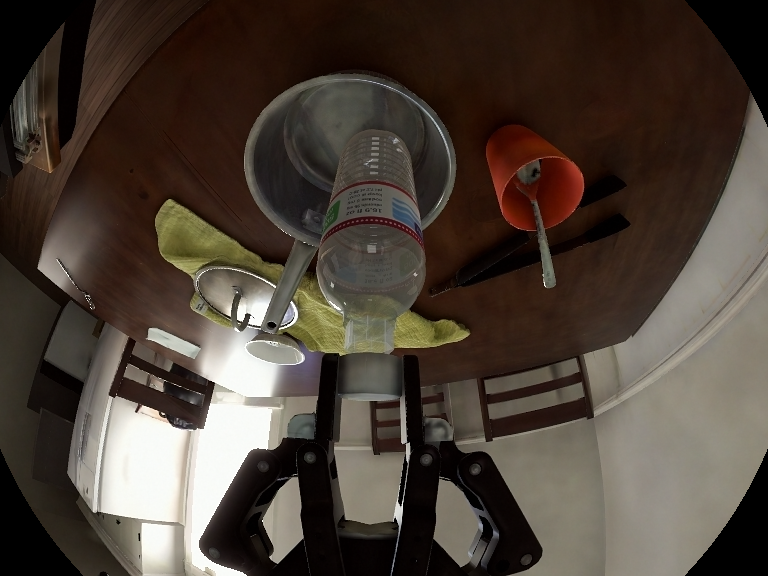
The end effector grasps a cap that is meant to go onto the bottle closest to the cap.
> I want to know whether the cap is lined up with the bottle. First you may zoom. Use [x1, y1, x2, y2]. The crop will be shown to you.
[310, 280, 440, 410]
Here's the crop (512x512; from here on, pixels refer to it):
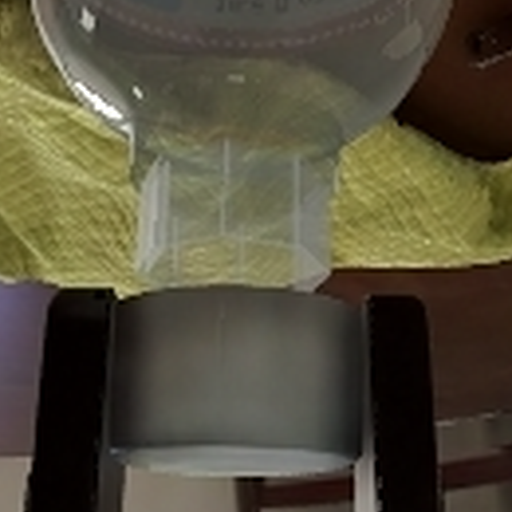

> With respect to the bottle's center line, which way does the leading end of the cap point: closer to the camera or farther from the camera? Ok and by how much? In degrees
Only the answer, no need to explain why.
6° closer

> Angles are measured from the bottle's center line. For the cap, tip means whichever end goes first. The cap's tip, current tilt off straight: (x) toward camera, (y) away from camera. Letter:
x

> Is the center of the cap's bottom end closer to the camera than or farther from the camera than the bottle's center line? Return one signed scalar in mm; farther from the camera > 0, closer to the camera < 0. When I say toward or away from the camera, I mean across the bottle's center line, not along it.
-9.0

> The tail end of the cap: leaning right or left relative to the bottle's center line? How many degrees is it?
0°

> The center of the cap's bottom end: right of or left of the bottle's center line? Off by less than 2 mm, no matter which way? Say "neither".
neither
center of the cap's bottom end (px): (233, 320)
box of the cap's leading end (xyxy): [103, 283, 364, 349]
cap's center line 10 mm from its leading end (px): (232, 404)
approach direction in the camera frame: [0.00, -0.81, 0.58]
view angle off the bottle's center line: 67°
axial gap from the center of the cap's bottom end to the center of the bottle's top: 9.6 mm
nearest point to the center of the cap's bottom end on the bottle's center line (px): (230, 346)
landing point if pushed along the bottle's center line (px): (235, 245)
